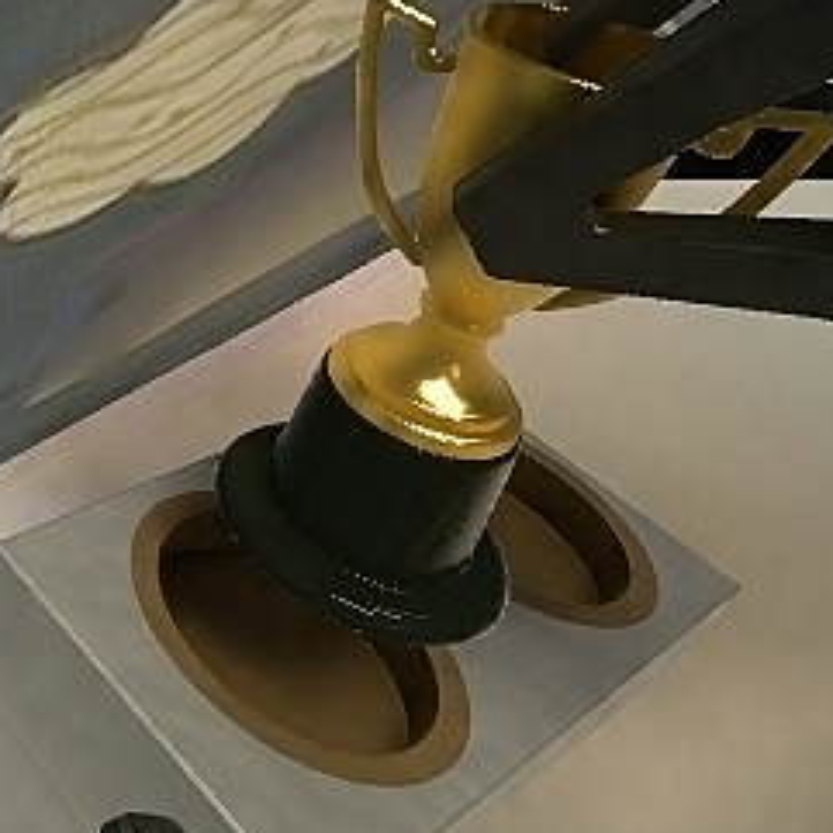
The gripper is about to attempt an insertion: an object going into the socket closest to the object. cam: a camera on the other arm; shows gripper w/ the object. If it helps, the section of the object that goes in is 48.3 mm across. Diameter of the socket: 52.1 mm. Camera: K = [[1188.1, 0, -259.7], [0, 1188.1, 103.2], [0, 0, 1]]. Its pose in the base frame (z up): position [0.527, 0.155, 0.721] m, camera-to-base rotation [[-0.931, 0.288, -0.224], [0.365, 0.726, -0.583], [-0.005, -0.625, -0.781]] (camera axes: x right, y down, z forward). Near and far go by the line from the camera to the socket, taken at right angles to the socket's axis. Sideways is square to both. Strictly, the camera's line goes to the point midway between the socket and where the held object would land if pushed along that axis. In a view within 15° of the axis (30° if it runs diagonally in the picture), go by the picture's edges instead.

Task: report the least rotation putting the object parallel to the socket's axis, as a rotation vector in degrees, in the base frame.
[-3, -5, -2]
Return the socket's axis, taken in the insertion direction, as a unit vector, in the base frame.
[0.33, 0.27, -0.90]
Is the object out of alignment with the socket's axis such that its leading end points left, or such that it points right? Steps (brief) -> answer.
Leading end at x=354, y=527
50 mm back along its center line: x=464, y=304
If it were straight, that would be at x=499, y=310
The difference has a component of 31.9 px left
At about 7.48 px/mm, that's 31.9 / 7.48 = 4.3 mm
Its rear end leans asin(4.3 / 50) = 5° that way, so its leading end points right
Answer: Right
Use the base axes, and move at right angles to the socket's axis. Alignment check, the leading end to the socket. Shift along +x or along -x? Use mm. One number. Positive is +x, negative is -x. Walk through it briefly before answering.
Move right ≈ 0.2 mm, along [-0.40, 0.91, 0.12]
Move farther from the camera ≈ 1.2 mm, along [-0.85, -0.32, -0.41]
x: 0.2 × -0.4 + 1.2 × -0.85 = -1.1 mm
Answer: -1.1
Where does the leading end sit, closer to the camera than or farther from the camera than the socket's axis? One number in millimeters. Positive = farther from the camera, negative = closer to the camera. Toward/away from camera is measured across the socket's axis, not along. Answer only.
-1.2
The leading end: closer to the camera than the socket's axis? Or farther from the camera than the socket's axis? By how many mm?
Closer, 1.2 mm
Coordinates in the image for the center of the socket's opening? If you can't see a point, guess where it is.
x=294, y=621
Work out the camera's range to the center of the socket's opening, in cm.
26.6 cm
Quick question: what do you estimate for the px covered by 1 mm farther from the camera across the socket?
3.4
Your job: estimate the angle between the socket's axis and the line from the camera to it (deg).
51°
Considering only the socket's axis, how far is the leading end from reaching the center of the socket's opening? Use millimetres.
26.5 mm
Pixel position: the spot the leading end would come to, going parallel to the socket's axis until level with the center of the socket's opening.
x=290, y=623
